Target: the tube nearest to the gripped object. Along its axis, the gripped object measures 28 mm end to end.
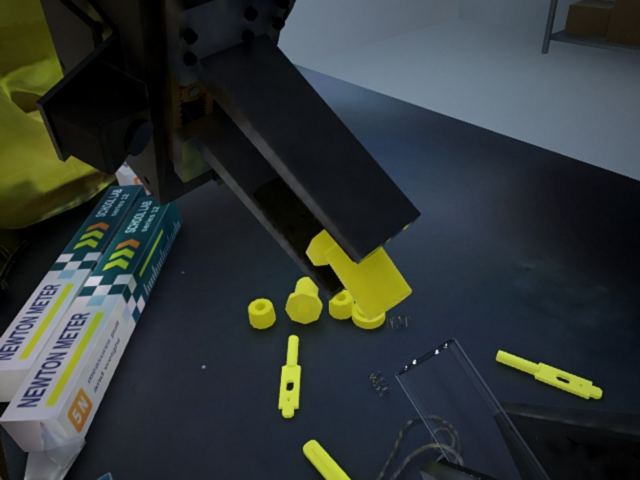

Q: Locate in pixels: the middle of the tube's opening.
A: (424, 356)
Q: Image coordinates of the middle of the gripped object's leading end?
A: (390, 306)
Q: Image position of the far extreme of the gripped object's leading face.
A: (391, 307)
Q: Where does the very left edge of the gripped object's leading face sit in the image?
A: (368, 321)
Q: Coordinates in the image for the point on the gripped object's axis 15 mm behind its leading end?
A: (362, 265)
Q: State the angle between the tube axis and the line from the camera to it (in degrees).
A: 87°
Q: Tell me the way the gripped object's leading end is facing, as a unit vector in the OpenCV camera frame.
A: [0.54, 0.80, -0.26]
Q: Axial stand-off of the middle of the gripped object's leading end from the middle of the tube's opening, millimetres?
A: 17 mm
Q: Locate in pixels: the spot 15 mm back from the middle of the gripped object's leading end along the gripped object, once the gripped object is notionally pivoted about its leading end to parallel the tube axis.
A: (363, 264)
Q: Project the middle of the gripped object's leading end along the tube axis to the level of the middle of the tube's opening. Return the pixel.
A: (422, 355)
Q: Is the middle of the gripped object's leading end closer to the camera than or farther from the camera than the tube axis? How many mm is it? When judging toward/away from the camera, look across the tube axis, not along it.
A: Can't tell exactly from this view: somewhere between 5 mm closer and 19 mm farther. I'd look again from closer, or from another side.
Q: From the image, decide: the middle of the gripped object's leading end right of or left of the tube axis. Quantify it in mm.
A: 0 mm
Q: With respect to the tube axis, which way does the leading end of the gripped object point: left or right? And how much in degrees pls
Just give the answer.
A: right, 1°
